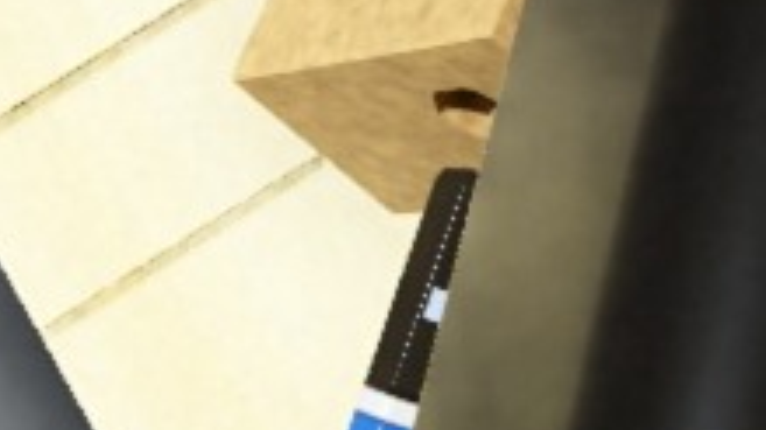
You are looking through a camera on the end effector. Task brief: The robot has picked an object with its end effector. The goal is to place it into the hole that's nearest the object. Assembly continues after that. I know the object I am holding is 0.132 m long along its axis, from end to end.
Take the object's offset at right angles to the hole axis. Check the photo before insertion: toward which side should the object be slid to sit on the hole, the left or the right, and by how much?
The left, 3.0 mm
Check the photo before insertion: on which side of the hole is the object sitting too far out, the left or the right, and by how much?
The right, 3.0 mm
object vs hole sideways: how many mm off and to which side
3.0 mm, right
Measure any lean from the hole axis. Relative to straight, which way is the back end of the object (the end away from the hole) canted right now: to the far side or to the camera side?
Far side
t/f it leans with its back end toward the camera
false
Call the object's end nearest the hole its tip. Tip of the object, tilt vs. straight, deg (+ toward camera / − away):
20°
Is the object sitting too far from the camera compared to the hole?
No
